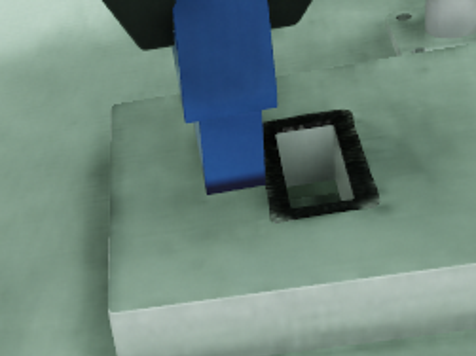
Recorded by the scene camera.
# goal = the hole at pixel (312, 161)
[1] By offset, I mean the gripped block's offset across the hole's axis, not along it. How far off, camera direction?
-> 9.1 mm too close to the camera.
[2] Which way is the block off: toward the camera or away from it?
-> Toward the camera, 9.1 mm.
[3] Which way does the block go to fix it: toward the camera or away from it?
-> Away from the camera, 9.1 mm.
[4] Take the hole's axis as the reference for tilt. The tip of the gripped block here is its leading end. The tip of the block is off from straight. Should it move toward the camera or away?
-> toward
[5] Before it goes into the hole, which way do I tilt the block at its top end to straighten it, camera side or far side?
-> Far side
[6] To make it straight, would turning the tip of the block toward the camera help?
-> Yes
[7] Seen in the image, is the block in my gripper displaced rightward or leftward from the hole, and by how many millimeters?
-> Leftward, 9.7 mm
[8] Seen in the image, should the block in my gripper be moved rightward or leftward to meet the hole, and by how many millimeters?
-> Rightward, 9.7 mm
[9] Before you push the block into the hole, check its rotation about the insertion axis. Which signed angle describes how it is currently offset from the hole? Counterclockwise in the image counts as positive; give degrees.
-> +3°
